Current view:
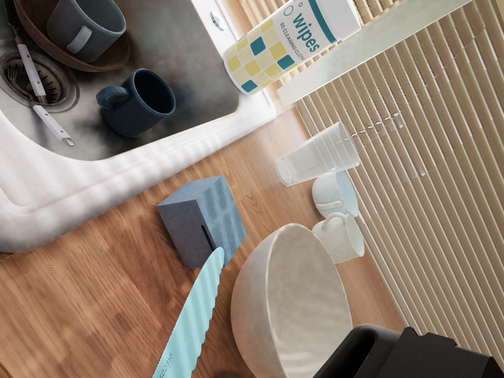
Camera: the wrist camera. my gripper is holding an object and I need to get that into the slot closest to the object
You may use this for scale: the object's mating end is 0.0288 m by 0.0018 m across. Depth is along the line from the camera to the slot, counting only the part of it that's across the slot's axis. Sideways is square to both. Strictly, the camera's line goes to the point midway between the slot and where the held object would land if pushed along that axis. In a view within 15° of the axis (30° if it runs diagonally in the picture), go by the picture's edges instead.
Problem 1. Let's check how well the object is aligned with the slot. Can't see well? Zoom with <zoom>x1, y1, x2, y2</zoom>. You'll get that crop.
<zoom>120, 190, 280, 350</zoom>
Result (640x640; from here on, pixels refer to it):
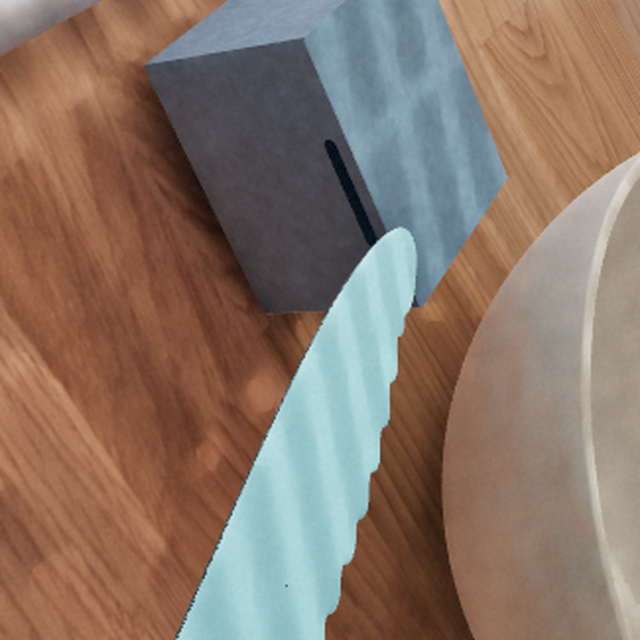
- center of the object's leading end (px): (412, 241)
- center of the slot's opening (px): (351, 194)
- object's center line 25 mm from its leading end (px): (384, 302)
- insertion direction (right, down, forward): [0.36, -0.43, 0.83]
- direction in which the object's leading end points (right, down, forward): [0.14, -0.33, 0.93]
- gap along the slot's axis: 3 mm
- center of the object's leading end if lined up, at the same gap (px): (344, 202)
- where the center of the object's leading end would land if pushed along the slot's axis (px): (418, 233)
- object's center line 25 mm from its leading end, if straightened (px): (361, 311)
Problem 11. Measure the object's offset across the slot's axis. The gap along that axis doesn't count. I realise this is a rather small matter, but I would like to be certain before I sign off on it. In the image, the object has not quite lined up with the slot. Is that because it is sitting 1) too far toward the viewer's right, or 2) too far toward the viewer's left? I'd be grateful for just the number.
1
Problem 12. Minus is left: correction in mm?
-18 mm
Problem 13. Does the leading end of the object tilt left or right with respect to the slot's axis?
left
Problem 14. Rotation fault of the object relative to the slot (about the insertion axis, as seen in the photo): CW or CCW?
CW
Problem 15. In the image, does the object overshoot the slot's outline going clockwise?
Yes.
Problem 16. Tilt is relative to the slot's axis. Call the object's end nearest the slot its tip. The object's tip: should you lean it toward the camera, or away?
toward
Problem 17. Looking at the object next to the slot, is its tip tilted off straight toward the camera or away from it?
Its tip is tilted off away from the camera.
